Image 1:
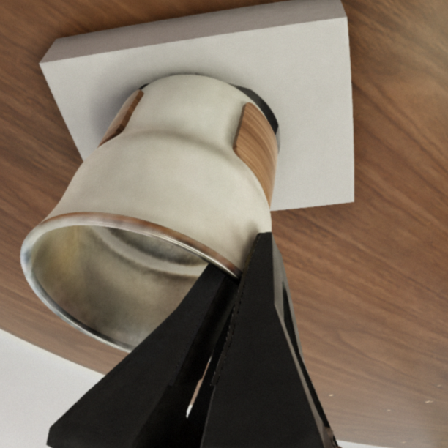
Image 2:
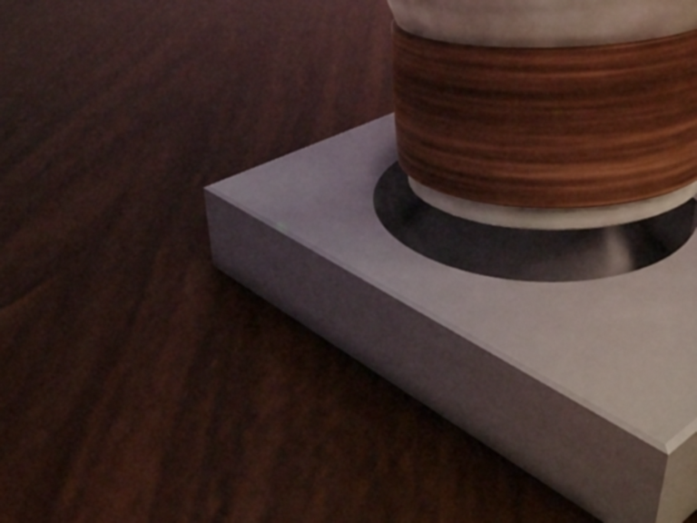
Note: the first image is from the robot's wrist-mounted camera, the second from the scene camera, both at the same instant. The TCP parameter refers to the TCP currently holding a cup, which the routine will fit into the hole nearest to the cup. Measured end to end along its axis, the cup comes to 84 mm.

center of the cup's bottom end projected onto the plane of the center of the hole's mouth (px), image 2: (549, 191)
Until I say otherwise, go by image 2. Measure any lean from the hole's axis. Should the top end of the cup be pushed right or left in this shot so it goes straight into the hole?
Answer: Right.
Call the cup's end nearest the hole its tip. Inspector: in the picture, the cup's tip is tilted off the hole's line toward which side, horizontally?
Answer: Right
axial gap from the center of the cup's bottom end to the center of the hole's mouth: 3.8 mm
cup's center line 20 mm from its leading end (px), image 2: (552, 89)
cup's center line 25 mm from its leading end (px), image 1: (183, 178)
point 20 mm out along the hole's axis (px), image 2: (538, 113)
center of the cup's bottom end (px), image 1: (197, 138)
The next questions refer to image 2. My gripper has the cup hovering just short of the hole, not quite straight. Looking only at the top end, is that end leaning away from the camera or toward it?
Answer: Away from the camera.
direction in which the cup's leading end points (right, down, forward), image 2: [0.07, 0.90, 0.42]
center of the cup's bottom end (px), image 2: (551, 176)
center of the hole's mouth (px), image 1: (197, 141)
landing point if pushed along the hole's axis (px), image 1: (198, 133)
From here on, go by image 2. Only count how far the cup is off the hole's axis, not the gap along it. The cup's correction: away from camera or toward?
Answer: Toward the camera.
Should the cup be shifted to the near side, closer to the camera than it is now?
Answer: Yes
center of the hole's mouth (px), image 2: (531, 195)
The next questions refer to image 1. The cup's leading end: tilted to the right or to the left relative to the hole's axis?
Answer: right
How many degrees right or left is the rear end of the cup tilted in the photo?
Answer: 7° left.
